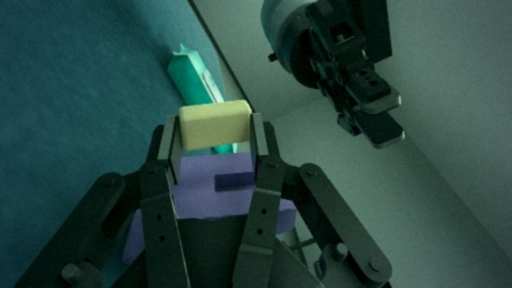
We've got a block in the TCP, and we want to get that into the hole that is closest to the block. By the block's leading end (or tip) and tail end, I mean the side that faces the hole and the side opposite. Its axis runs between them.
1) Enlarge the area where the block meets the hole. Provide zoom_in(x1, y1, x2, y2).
zoom_in(160, 60, 330, 230)
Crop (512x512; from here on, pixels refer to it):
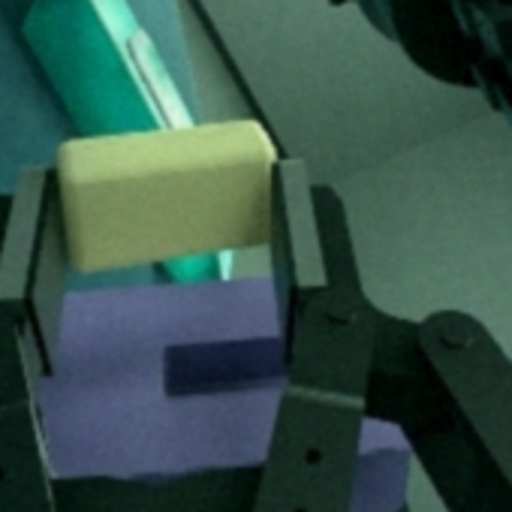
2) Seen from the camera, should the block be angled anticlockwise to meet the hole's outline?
No
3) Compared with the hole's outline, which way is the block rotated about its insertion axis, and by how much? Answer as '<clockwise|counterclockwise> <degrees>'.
counterclockwise 9.7
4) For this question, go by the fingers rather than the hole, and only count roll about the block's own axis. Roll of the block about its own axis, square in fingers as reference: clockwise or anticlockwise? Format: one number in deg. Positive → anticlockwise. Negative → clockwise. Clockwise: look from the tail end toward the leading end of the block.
11.1
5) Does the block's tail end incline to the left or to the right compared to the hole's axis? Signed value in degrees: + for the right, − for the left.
1.1
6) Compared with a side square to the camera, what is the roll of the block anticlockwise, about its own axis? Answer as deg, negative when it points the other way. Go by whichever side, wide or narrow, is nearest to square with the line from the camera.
7.6
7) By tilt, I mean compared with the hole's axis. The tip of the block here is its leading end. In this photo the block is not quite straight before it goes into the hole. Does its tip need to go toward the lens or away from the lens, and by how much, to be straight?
Away from the lens, 2.2°
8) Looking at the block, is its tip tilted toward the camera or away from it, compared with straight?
toward
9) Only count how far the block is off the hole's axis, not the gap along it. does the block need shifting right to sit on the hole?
yes
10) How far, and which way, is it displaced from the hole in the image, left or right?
16.8 mm left
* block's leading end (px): [170, 244]
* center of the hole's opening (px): [253, 363]
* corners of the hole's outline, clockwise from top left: [159, 346], [338, 331], [351, 380], [159, 398]
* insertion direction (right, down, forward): [0.00, 0.80, 0.60]
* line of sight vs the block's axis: 56.0°
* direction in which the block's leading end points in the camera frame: [-0.02, 0.82, 0.57]
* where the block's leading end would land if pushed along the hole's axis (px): [183, 363]
